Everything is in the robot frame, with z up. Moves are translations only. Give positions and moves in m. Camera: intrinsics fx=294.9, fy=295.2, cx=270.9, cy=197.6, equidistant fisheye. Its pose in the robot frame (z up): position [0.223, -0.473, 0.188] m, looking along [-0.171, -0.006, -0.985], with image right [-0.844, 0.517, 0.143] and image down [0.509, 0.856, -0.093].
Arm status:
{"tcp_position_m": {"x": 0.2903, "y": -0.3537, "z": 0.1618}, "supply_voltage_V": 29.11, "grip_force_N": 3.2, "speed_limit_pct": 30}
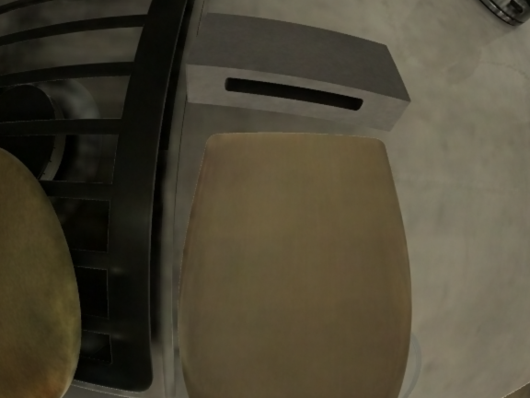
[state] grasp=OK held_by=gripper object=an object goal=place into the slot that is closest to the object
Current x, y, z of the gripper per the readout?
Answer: {"x": 0.2903, "y": -0.3537, "z": 0.1618}
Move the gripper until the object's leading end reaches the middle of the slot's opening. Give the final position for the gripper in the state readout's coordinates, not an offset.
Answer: {"x": 0.2687, "y": -0.3753, "z": 0.1322}
